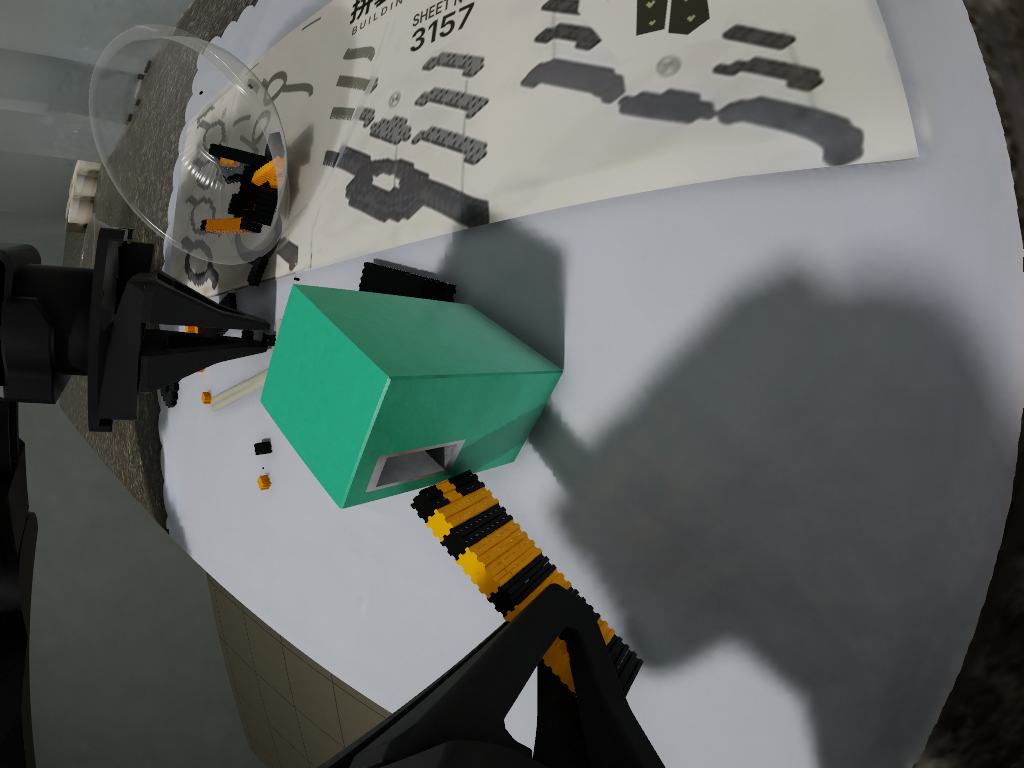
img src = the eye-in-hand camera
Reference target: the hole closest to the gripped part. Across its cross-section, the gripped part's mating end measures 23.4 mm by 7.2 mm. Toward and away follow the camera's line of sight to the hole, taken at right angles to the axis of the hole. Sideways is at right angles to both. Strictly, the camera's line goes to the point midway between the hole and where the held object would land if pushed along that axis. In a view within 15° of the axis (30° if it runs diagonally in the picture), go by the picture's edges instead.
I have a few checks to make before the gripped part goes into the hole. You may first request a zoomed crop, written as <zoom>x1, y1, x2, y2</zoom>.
<zoom>320, 400, 560, 640</zoom>
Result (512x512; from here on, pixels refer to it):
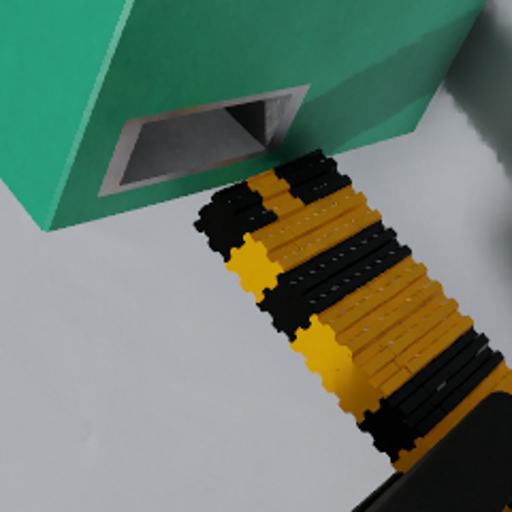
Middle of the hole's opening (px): [209, 137]
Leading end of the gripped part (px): [258, 182]
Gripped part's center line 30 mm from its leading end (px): [405, 359]
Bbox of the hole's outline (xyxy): [117, 93, 293, 186]
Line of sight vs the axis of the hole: 61°
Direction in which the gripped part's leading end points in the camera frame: [-0.65, -0.71, 0.28]
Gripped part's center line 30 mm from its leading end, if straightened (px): [420, 336]
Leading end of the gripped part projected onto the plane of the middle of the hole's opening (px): [246, 171]
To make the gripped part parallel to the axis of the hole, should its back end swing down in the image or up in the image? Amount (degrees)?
Up, 7°
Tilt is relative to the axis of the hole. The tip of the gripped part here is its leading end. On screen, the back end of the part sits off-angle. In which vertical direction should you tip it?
Up
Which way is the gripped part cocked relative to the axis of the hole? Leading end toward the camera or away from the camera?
Toward
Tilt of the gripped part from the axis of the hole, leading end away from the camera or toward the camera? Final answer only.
Toward
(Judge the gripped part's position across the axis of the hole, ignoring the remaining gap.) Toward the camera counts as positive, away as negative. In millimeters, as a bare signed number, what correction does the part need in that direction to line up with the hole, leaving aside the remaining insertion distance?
13.5
